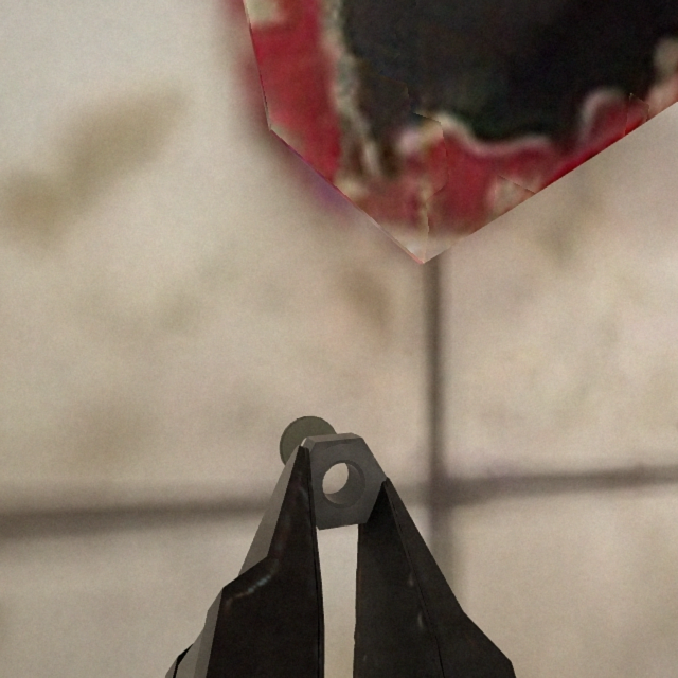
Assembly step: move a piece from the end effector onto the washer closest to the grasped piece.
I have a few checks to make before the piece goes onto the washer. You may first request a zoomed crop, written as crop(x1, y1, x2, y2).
crop(190, 380, 420, 610)
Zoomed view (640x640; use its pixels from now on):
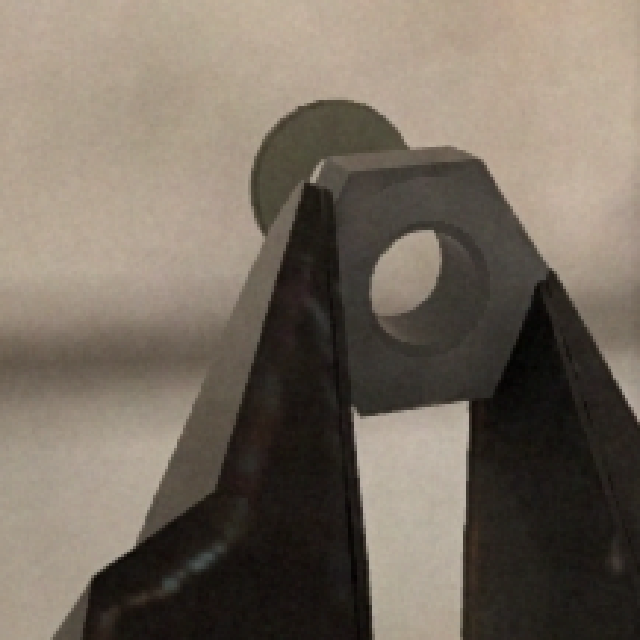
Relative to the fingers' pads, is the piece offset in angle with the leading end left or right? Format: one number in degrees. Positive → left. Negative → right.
0
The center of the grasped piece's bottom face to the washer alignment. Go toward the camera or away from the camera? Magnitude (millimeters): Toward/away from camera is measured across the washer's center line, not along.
away, 5.7 mm
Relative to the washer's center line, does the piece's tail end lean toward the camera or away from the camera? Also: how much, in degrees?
toward, 2°
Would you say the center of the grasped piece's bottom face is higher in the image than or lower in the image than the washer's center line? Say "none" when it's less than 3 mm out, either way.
lower
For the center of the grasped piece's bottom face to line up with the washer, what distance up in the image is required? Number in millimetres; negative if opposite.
+4.4
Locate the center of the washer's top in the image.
(337,186)
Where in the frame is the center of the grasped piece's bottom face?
(390,260)
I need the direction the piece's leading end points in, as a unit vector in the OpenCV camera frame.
[-0.30, 0.05, 0.95]
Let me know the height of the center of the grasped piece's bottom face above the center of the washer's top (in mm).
33.5 mm
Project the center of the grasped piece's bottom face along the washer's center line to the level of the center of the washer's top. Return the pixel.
(267,216)
